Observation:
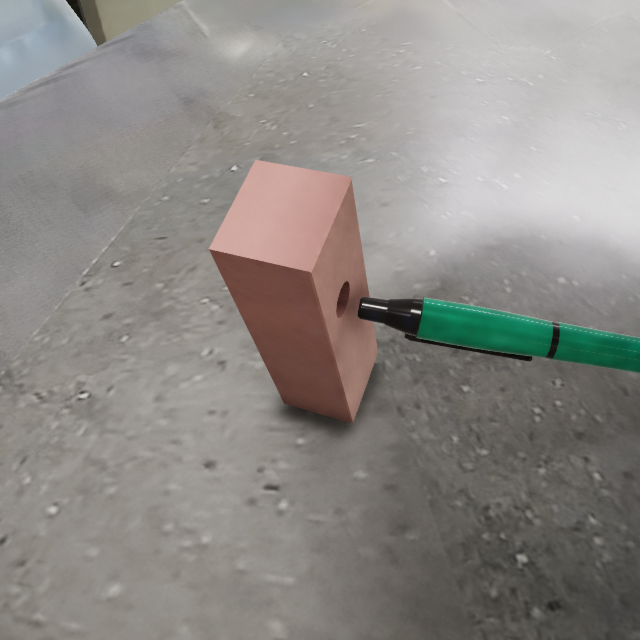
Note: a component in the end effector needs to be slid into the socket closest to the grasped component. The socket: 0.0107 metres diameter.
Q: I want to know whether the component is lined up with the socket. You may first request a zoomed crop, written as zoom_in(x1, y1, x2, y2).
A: zoom_in(310, 210, 480, 380)
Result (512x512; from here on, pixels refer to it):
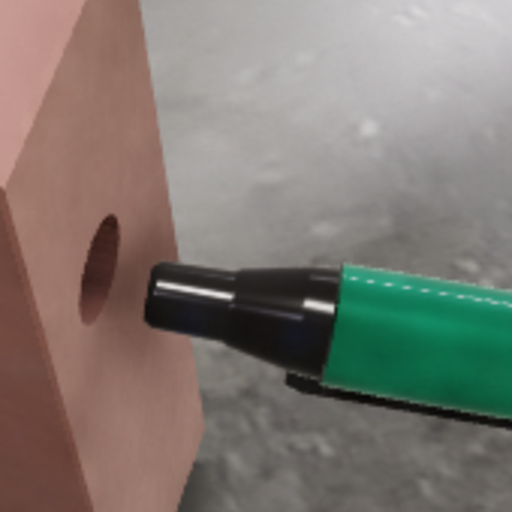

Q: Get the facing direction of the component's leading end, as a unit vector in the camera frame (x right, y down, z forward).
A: [-0.98, -0.17, 0.09]

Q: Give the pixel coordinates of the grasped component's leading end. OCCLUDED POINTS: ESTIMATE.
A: x=147, y=292

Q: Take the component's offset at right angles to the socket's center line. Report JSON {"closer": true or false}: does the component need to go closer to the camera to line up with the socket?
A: {"closer": true}

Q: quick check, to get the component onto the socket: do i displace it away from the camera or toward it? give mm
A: toward the camera, 5.8 mm

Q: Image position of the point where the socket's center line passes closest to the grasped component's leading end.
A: x=134, y=278

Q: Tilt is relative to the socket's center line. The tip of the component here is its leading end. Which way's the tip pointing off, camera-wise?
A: Toward the camera.

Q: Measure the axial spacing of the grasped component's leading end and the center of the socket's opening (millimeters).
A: 3.4 mm

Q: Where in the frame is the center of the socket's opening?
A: x=99, y=270

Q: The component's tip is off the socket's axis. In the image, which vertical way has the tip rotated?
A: Down

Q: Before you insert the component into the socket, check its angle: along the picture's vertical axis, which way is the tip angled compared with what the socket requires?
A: Down

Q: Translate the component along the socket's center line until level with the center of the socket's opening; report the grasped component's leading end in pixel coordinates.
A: x=112, y=284

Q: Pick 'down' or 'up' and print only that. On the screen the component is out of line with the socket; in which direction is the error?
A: down

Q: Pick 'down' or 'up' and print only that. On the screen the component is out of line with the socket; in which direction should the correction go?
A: up

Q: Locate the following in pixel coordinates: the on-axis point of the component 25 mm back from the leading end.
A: x=410, y=337
